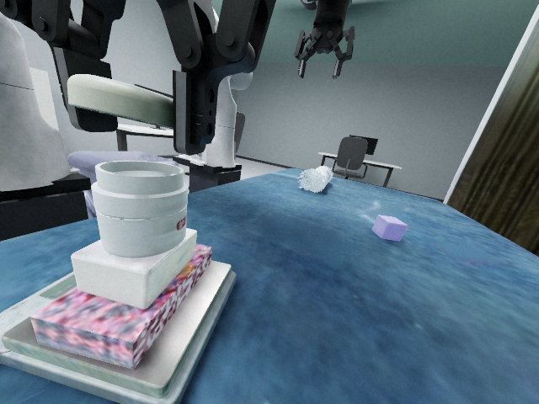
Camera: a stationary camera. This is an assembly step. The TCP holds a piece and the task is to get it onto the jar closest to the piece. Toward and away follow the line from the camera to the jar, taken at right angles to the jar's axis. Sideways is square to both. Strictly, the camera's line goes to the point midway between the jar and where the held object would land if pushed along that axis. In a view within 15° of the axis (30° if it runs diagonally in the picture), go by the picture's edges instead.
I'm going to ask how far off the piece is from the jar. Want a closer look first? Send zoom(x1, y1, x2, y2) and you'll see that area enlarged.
zoom(20, 30, 220, 230)
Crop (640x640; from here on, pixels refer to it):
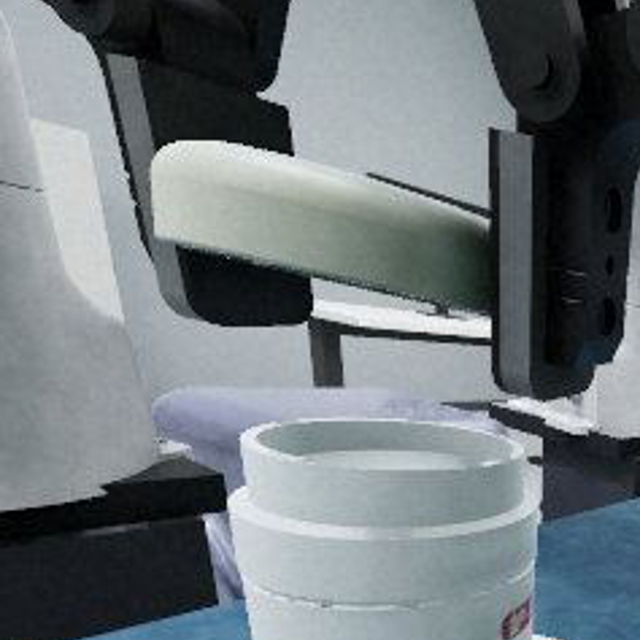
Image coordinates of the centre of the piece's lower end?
(385, 292)
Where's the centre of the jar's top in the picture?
(397, 440)
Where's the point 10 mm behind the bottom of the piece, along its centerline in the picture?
(387, 231)
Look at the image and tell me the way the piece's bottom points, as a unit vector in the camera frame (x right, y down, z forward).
[-0.21, 0.95, 0.25]
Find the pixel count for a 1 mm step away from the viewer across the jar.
1.1
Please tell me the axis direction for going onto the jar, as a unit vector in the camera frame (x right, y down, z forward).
[-0.16, 0.93, 0.32]
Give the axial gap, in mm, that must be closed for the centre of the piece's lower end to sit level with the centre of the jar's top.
26.2 mm
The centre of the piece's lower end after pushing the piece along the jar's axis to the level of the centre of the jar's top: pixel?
(394, 440)
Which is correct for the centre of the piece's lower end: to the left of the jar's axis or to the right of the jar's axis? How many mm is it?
left, 0.4 mm
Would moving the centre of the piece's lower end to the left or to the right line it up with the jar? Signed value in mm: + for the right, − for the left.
0.4
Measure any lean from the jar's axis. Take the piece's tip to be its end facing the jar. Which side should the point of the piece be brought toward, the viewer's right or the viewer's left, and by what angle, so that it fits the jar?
The viewer's right, 5°
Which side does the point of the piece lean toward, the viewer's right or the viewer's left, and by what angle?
The viewer's left, 5°
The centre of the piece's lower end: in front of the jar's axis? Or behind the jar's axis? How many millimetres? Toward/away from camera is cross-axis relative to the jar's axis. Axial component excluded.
Hard to tell from this view: somewhere between 8.0 mm in front and 3.0 mm behind. A closer look or another angle would help.
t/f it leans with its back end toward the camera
false
